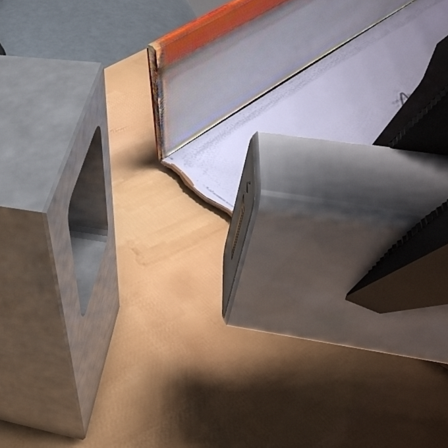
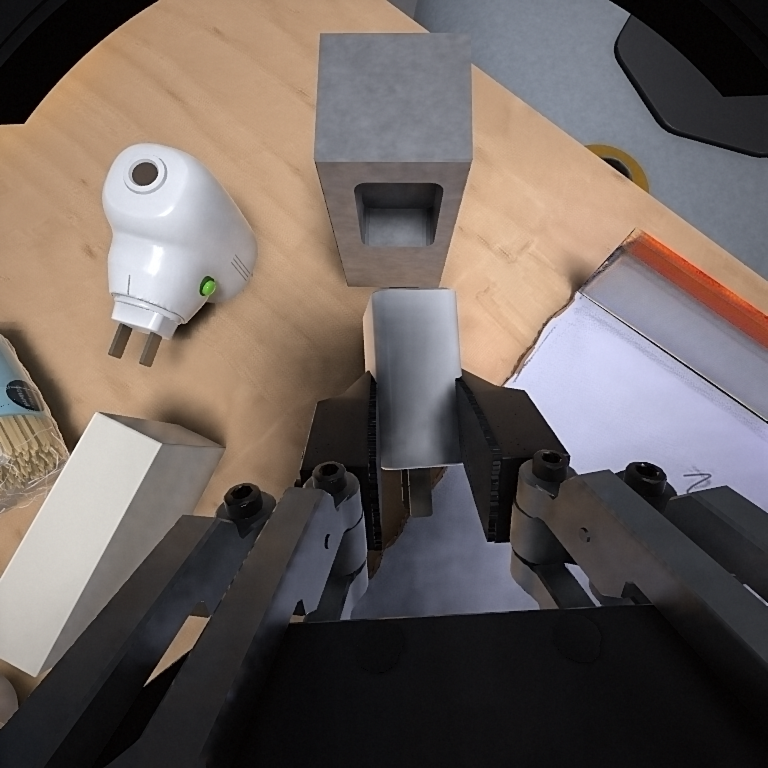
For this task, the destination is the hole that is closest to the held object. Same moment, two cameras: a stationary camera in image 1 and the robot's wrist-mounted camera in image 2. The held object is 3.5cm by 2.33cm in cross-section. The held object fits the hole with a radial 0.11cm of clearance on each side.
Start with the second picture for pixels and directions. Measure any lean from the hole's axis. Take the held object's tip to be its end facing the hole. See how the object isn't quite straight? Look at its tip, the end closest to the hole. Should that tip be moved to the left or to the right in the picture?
Right
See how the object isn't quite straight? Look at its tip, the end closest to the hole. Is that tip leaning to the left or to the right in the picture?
Left
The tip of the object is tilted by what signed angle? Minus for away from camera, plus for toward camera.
+5.3°
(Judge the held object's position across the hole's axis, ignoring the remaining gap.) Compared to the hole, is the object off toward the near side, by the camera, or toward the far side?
Toward the near side, 2 mm.
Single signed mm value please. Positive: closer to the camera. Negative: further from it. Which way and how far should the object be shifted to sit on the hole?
-2
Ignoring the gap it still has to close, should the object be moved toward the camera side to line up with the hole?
No
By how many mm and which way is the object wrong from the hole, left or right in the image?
2 mm right
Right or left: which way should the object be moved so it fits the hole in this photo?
left
